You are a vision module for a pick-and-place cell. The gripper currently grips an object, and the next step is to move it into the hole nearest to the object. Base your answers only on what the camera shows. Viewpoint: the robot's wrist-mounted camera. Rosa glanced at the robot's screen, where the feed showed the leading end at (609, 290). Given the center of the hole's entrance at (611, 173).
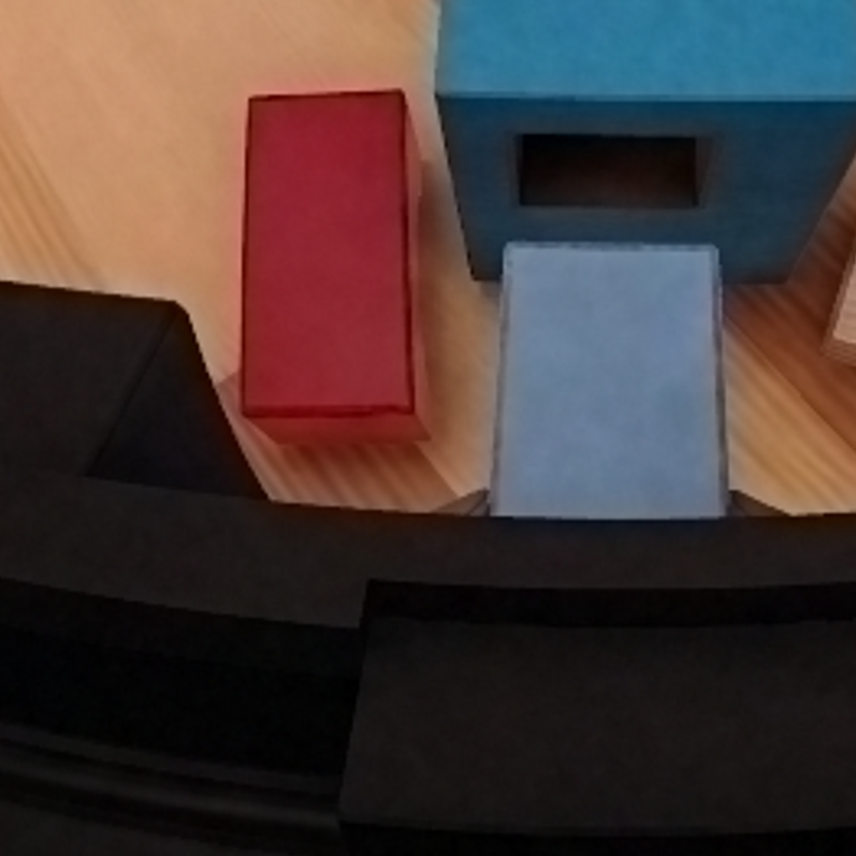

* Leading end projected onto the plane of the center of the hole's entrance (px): (609, 156)
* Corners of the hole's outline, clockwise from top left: (513, 133), (716, 136), (696, 207), (519, 205)
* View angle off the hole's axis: 68 degrees
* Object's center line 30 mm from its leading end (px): (607, 491)
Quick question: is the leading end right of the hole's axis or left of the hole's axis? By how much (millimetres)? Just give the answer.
Left, 0.3 mm
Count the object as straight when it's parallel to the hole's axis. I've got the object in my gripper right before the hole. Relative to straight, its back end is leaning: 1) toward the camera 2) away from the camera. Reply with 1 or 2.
1
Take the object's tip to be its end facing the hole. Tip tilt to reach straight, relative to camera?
13° toward the camera.
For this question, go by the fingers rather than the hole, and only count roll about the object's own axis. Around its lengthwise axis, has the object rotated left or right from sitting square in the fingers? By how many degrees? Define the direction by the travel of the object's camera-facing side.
Right, 1 degree
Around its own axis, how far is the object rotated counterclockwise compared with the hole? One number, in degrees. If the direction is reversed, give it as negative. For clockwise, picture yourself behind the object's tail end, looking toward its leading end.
1
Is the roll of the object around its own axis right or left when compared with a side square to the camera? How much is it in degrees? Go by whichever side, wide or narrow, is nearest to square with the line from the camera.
Right, 1 degree
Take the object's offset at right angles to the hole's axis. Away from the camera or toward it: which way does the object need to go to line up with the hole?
away
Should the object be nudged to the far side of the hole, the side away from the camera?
Yes
